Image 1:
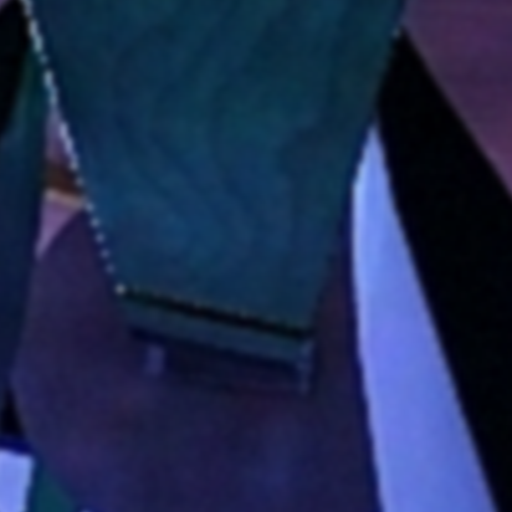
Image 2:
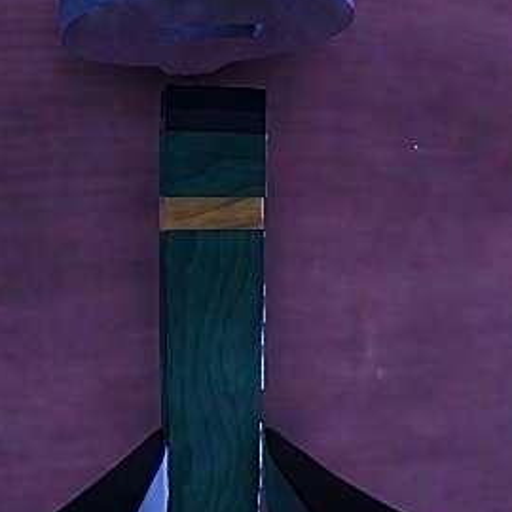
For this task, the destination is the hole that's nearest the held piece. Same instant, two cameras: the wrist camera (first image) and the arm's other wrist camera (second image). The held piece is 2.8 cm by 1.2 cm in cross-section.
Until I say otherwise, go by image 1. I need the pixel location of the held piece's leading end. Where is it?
(222, 327)
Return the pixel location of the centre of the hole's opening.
(230, 349)
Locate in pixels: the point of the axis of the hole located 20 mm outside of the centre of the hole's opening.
(218, 327)
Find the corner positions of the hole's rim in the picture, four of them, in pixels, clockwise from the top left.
(156, 306), (315, 324), (307, 392), (144, 372)
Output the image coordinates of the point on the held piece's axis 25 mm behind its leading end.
(221, 293)
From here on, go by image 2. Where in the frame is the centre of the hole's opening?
(208, 32)
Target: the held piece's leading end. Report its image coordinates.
(212, 89)
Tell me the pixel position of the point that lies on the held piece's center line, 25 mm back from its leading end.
(211, 177)
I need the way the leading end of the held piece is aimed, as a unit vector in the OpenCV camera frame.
[0.01, -0.98, -0.19]
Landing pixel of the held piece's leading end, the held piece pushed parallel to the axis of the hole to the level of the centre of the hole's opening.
(207, 33)
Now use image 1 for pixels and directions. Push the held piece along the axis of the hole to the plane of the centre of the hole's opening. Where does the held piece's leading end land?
(231, 346)
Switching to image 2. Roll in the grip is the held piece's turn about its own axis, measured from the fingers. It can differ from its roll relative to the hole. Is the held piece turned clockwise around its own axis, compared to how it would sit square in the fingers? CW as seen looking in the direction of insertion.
yes
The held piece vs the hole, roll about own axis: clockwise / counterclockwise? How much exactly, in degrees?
clockwise, 5°
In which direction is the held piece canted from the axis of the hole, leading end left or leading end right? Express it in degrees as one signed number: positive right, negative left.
+6
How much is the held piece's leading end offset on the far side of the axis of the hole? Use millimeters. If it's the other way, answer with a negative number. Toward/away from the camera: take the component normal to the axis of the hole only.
+1
